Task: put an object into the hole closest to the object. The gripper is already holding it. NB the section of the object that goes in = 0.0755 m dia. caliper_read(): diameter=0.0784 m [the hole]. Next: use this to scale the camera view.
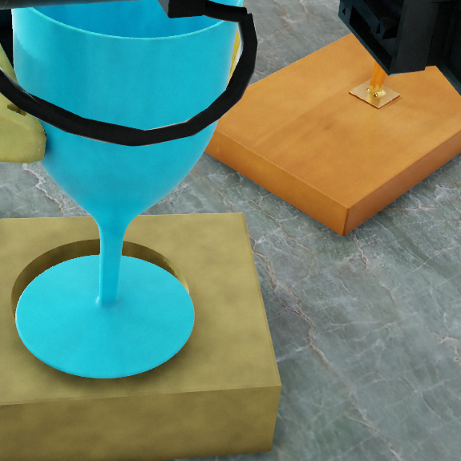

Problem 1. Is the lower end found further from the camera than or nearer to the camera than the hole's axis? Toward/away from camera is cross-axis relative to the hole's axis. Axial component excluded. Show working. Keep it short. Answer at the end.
Lower end at (106, 314), hole at (101, 295)
Gap along the axis ≈ 8.4 mm
Pushed straight in, it lands at (105, 328)
Its miss has a component of 33.1 px nearer to the camera
Scale that way ≈ 1.57 px/mm
Offset = 33.1 / 1.57 = 21.1 mm
Final answer: nearer
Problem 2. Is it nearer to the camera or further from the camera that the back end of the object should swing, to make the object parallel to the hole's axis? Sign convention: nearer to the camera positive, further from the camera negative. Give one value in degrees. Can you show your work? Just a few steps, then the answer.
If it were straight, the object would be seen about 46° from end-on
It's seen about 46° from end-on
Its back end leans 46 - 46 = 0°
Final answer: 0
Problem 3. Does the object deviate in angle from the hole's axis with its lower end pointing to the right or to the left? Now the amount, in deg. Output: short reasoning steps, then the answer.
Lower end at (106, 314)
50 mm back along its center line: (112, 226)
If it were straight, that would be at (111, 225)
The difference has a component of 1.3 px to the right
At about 2.49 px/mm, that's 1.3 / 2.49 = 0.5 mm
Its back end leans asin(0.5 / 50) = 1° that way, so its lower end points to the left
Final answer: 1° left
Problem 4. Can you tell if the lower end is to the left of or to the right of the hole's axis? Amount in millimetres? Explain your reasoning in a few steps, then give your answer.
Lower end at (106, 314), hole at (101, 295)
Gap along the axis ≈ 8.4 mm
Pushed straight in, it lands at (105, 328)
Its miss has a component of 5.7 px to the right
Scale that way ≈ 2.31 px/mm
Offset = 5.7 / 2.31 = 2.5 mm
Final answer: 2.5 mm right
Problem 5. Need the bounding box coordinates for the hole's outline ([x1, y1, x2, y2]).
[10, 239, 189, 358]
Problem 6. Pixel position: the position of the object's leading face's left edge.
(15, 313)
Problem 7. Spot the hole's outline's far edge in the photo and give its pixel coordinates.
(104, 239)
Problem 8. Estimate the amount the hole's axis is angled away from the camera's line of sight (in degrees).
47
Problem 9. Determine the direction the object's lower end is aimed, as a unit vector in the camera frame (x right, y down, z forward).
[-0.18, 0.82, 0.54]
